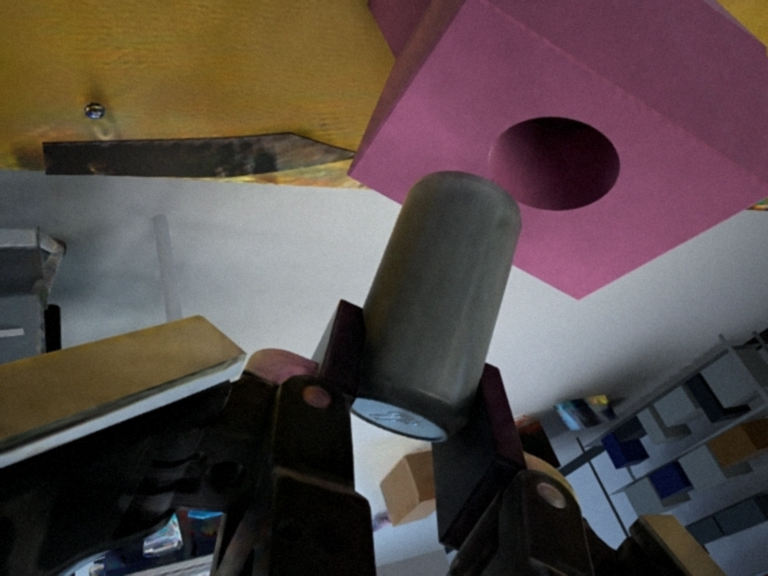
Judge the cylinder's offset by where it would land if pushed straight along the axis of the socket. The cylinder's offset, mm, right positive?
-18 mm
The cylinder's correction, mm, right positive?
18 mm
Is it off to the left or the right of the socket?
left
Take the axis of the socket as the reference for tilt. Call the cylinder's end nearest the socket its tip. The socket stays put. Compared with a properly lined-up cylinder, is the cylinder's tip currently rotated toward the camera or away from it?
The tip is rotated 6° toward the camera.
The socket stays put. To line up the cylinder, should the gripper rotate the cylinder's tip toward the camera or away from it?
Rotate the tip 6° away from the camera.
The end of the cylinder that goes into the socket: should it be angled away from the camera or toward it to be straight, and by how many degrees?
Away from the camera, 6°
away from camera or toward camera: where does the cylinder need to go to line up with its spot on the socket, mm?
away from camera, 2 mm
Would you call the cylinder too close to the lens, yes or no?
Yes
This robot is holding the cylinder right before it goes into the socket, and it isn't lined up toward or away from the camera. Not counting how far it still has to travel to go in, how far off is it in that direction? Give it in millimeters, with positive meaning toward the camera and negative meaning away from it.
+2 mm
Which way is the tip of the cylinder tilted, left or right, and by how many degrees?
Right, 3 degrees
